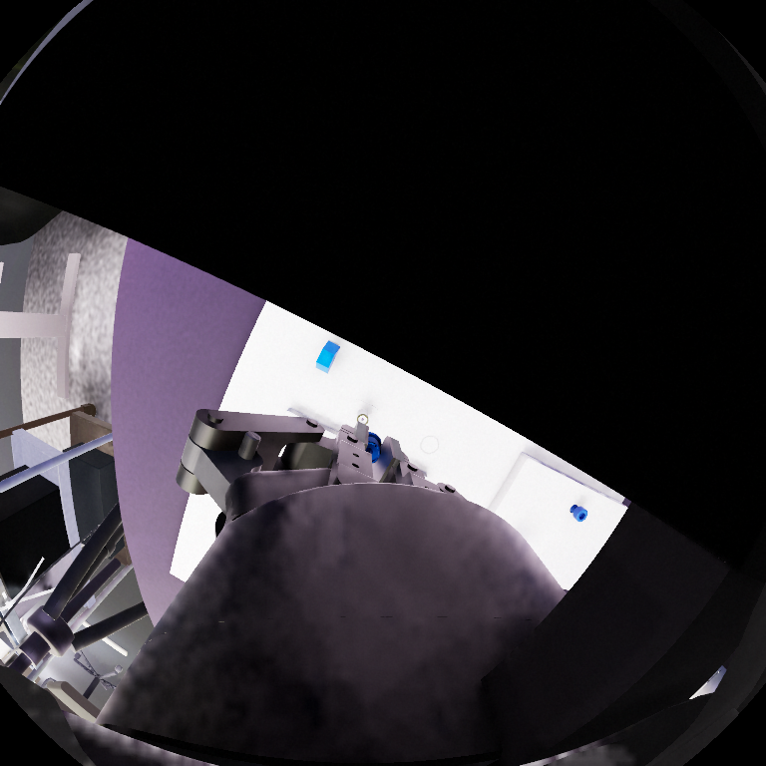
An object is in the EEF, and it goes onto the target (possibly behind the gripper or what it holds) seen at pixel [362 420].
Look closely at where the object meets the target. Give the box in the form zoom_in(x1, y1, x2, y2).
zoom_in(320, 370, 420, 470)
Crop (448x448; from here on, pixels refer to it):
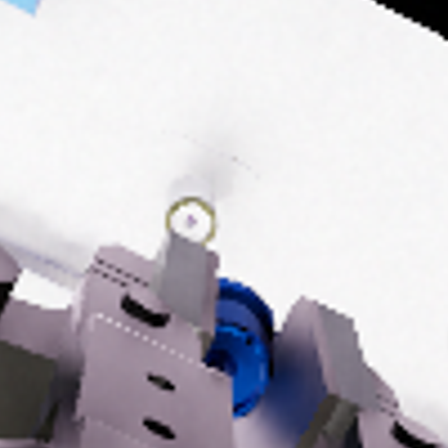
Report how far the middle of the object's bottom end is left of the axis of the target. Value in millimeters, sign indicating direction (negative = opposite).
-4.1
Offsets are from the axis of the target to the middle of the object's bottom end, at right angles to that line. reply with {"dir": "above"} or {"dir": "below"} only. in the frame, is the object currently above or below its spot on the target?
{"dir": "below"}
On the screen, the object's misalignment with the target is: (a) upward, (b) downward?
(b) downward
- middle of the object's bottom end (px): (222, 327)
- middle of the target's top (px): (190, 225)
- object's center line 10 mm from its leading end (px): (219, 356)
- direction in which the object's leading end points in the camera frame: [-0.01, -0.18, 0.98]
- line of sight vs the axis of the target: 14°
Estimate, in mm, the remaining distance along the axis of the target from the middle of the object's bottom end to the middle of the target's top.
Can't tell exactly from nearly end-on: roughly 19 to 43 mm. A look from the side would help.
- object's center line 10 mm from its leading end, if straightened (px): (223, 352)
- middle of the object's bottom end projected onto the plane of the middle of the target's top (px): (217, 253)
